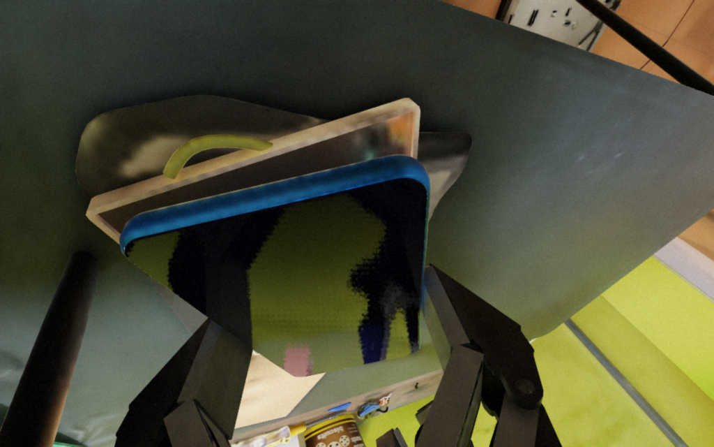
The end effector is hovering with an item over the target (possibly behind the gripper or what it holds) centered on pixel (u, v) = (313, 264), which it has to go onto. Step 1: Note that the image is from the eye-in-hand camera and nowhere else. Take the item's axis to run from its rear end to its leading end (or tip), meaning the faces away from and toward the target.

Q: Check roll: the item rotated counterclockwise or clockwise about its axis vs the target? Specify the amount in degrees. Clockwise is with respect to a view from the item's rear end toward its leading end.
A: counterclockwise, 1°

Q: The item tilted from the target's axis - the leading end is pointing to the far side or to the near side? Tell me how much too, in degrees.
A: near side, 3°

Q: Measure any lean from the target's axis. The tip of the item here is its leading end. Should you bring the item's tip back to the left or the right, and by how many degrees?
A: The left, 12°

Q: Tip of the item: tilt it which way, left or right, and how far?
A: 12° to the left

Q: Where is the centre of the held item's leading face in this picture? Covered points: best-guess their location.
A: [328, 303]

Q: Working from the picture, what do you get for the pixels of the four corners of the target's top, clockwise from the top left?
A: [93, 212], [412, 108], [411, 288], [257, 351]

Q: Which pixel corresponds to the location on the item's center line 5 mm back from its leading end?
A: [329, 313]

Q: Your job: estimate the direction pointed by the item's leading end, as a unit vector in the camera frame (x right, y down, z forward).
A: [-0.15, -0.76, 0.64]

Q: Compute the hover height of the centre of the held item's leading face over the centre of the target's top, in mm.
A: 22 mm

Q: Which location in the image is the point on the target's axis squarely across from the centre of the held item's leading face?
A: [325, 304]
